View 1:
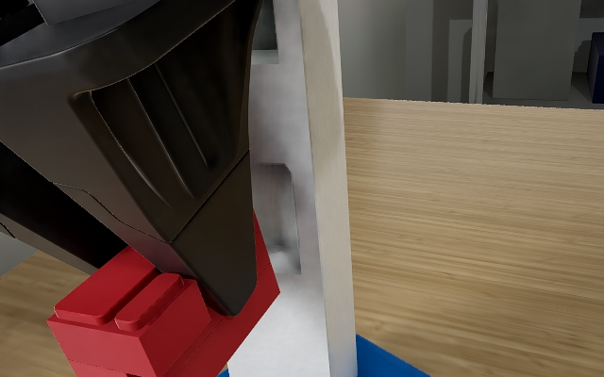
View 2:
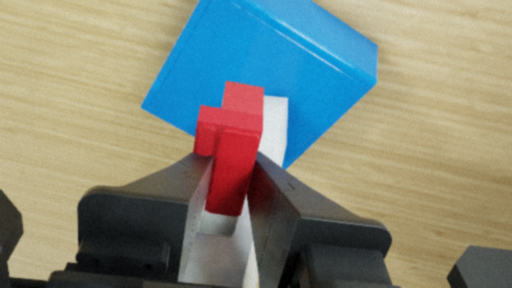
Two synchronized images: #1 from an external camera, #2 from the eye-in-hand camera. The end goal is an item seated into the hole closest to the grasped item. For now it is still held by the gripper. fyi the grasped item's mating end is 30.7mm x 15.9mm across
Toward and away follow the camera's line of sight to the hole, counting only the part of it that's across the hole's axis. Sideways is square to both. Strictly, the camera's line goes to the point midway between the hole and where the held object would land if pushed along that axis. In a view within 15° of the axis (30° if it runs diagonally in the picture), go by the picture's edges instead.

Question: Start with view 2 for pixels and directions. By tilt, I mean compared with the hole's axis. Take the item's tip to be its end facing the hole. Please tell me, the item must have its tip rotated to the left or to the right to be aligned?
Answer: To the right.

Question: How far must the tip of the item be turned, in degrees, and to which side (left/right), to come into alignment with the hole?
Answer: 11.9 degrees, right

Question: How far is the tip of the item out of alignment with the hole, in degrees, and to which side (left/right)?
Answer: 11.9 degrees, left

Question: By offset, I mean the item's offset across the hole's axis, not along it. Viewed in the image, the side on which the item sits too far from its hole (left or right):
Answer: Right

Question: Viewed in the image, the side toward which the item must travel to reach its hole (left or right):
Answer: Left

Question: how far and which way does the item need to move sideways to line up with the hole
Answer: 2.5 mm left

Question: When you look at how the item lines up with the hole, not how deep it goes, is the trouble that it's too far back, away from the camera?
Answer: No

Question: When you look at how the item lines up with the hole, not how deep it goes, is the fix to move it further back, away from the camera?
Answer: Yes

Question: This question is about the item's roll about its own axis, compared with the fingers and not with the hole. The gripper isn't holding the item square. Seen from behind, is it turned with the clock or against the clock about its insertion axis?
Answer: It's turned with the clock.

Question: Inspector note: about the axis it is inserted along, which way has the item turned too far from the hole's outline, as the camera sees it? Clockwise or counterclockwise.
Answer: counterclockwise

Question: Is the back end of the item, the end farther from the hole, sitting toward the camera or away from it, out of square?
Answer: Toward the camera
